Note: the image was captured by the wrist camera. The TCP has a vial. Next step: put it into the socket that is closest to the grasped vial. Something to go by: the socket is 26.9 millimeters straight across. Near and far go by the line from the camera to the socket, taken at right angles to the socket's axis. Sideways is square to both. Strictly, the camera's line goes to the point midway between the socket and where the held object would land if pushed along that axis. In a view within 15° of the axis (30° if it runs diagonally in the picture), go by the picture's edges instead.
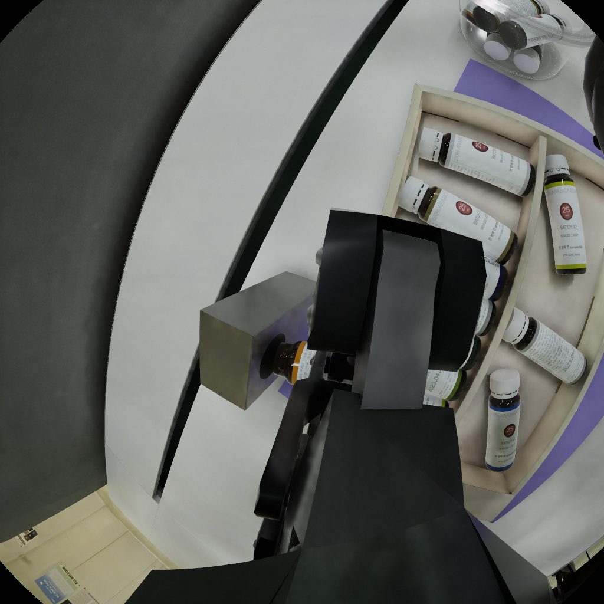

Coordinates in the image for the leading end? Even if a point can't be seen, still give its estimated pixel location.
[279, 358]
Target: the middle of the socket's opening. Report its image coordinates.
[273, 356]
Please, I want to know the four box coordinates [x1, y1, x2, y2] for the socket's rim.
[259, 333, 285, 379]
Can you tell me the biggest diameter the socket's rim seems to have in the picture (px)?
50 px
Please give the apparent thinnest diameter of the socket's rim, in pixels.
17 px
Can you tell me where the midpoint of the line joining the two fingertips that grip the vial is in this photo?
[341, 367]
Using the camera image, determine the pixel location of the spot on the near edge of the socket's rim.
[264, 352]
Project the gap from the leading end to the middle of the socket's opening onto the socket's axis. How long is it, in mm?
2.8 mm
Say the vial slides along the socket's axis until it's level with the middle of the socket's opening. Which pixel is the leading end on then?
[274, 356]
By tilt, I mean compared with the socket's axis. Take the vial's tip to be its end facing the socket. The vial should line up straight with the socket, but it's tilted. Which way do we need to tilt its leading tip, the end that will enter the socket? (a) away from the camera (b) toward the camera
a
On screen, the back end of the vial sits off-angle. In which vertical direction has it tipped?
Up
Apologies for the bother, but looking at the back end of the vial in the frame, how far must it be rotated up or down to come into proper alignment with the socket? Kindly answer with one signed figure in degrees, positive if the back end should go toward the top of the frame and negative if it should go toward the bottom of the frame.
-11.1°
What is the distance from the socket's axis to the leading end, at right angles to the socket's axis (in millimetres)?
2.6 mm
